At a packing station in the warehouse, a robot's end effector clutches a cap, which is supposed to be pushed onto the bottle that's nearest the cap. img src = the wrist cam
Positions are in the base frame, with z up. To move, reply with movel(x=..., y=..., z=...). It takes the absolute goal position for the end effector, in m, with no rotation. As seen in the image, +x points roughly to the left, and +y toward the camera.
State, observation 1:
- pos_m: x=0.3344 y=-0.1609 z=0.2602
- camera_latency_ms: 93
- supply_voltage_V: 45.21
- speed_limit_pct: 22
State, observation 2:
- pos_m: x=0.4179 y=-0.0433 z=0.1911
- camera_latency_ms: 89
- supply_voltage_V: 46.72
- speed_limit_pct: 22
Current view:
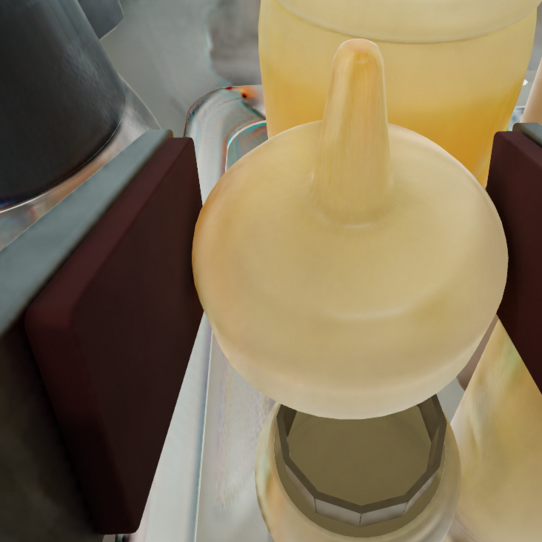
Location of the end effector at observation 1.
x=0.3344 y=-0.1609 z=0.2602

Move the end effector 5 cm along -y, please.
movel(x=0.4179, y=-0.0933, z=0.1911)

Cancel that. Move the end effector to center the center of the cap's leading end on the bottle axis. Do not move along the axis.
movel(x=0.4139, y=-0.0388, z=0.1911)
